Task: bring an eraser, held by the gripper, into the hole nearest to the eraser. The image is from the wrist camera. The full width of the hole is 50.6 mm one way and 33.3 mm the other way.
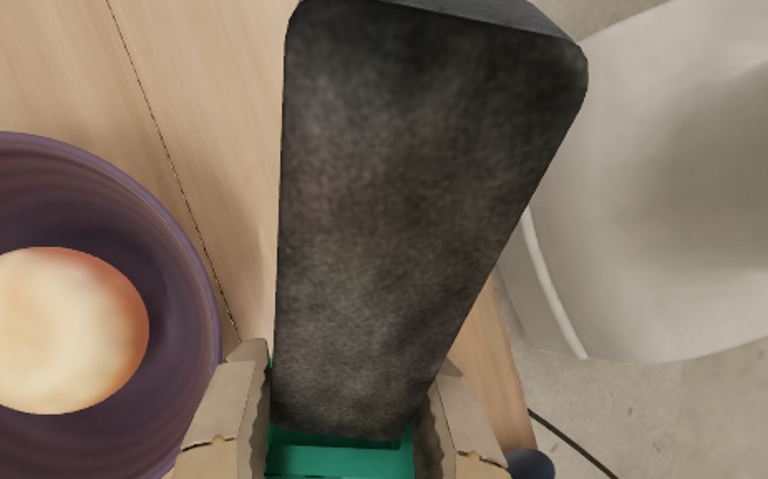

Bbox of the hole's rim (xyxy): [263, 378, 401, 450]

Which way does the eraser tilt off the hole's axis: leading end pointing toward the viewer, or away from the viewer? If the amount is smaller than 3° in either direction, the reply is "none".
Away

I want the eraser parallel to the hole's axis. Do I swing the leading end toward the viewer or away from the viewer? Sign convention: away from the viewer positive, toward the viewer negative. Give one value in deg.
-10
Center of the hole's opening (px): (334, 412)

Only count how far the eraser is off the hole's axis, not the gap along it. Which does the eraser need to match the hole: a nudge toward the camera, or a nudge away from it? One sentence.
It needs a nudge toward the camera.

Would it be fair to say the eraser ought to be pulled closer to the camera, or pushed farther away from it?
pulled
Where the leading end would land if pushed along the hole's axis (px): (335, 409)
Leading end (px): (336, 401)

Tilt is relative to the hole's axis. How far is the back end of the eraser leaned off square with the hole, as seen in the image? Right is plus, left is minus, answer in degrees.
5°

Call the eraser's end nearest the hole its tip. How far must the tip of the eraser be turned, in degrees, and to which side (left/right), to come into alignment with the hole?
5 degrees, right

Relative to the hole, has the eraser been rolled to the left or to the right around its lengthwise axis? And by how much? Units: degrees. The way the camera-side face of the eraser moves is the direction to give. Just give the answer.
1° left
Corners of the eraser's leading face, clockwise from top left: (287, 362), (388, 375), (390, 444), (275, 431)
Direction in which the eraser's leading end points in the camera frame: [-0.15, 0.65, 0.75]
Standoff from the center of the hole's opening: 4.5 mm
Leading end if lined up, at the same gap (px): (334, 404)
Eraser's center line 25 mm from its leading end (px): (346, 364)
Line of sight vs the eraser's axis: 32°
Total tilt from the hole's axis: 11°
